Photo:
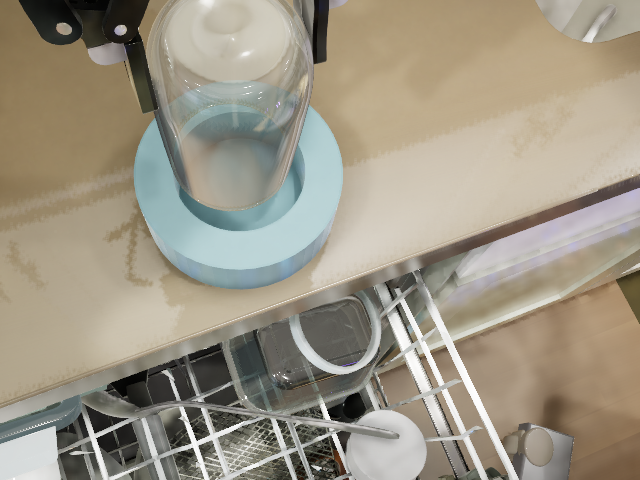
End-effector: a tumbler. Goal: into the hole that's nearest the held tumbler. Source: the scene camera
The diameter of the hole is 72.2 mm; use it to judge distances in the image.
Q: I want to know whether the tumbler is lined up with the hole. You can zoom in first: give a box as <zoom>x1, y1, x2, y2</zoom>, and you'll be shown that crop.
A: <zoom>90, 0, 450, 360</zoom>
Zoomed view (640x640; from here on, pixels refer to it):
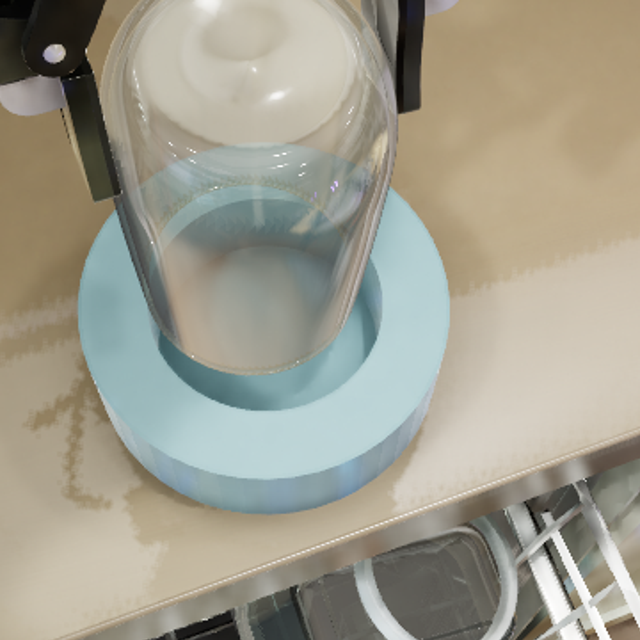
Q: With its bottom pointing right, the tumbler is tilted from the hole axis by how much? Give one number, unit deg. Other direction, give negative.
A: -2
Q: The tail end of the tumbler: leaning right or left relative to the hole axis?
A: right
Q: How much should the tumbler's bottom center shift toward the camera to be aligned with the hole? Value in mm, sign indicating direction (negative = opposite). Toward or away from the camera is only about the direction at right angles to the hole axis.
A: 7.1
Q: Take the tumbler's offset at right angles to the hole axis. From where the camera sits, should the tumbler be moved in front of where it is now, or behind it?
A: in front
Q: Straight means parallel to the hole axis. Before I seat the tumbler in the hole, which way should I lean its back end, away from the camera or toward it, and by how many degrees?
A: Away from the camera, by 2 degrees.
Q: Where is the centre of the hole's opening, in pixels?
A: [266, 301]
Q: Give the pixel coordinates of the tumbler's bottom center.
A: [251, 276]
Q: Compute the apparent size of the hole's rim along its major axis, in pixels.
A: 235 px
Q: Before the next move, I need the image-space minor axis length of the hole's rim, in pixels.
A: 211 px
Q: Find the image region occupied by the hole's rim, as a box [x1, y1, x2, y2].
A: [147, 198, 381, 410]
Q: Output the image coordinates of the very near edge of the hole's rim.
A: [274, 411]
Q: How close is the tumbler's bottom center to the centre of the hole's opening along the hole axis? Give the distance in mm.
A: 3.6 mm
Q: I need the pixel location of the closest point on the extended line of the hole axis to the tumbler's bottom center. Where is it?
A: [265, 296]
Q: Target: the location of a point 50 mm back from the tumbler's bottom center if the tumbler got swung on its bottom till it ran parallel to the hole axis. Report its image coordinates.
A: [244, 193]
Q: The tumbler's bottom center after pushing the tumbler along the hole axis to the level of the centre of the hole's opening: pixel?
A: [251, 281]
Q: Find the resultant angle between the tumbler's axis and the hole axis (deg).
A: 3°
